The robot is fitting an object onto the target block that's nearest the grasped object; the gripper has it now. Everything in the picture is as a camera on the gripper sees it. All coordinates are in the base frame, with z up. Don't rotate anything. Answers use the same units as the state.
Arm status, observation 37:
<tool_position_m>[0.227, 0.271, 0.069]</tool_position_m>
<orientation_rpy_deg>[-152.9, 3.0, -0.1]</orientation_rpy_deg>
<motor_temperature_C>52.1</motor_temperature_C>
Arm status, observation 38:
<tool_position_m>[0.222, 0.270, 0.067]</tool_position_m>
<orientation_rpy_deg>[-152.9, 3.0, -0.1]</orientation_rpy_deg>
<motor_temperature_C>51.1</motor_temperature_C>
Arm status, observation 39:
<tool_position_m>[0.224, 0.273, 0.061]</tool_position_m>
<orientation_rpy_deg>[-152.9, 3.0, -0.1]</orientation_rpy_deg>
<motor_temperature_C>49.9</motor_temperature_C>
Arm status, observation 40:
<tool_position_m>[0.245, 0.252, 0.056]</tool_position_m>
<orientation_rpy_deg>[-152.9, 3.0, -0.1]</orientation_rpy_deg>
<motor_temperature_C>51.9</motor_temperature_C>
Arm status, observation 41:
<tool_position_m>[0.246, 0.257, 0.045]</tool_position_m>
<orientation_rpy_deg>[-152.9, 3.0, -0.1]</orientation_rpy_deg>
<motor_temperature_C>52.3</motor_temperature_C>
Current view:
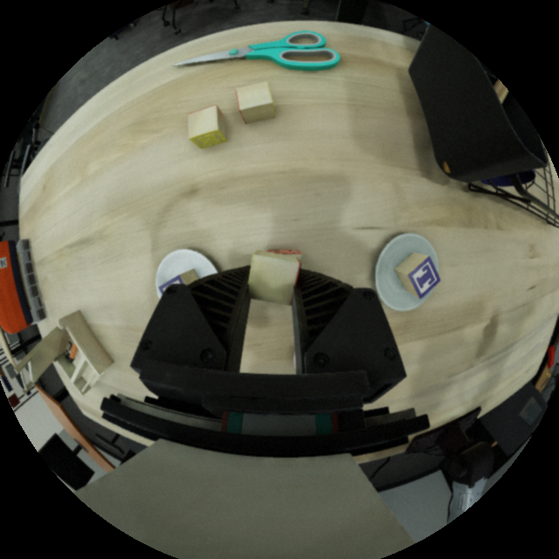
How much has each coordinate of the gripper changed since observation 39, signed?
[0.022, -0.016, -0.016]
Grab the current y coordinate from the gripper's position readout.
0.257
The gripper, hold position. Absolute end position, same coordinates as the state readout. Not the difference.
[0.246, 0.257, 0.045]
